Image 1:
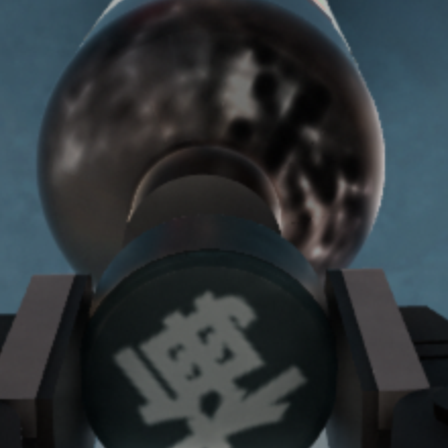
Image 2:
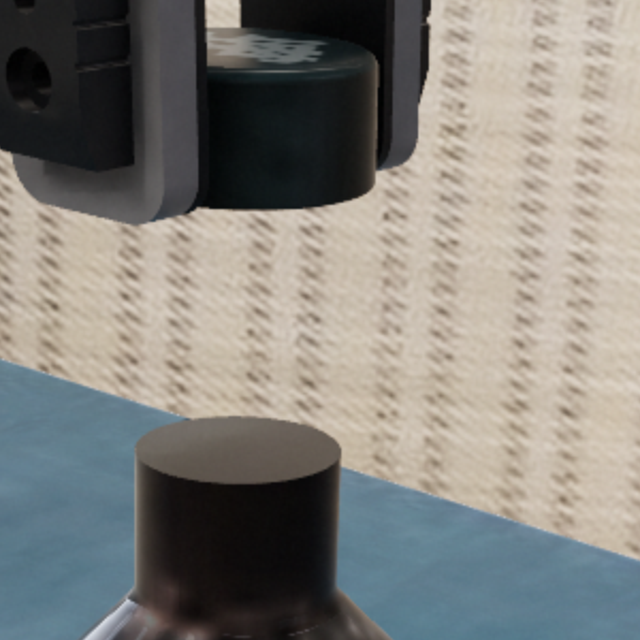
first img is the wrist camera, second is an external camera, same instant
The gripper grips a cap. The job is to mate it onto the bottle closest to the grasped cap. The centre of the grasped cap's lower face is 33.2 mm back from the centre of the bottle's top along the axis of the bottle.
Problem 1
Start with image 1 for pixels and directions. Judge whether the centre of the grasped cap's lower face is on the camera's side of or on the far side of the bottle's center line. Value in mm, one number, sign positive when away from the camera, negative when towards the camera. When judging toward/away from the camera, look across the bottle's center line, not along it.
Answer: -2
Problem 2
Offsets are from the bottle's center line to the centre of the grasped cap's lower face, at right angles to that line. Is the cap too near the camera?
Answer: Yes
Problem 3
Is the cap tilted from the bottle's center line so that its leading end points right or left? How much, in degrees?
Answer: 1 degree left
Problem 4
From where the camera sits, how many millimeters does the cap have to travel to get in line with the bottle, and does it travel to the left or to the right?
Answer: 2 mm, to the left
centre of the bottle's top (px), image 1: (203, 252)
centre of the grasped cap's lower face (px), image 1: (209, 328)
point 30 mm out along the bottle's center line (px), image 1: (197, 329)
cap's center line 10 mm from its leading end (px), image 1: (209, 361)
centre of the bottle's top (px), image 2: (239, 448)
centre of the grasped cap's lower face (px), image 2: (242, 179)
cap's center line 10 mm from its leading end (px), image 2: (241, 91)
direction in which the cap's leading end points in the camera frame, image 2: [-0.08, 0.94, 0.34]
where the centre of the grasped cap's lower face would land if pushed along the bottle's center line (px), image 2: (238, 454)
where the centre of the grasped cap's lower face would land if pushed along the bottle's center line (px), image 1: (214, 242)
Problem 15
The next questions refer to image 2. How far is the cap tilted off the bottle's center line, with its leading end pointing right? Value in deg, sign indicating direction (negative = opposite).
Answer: 1
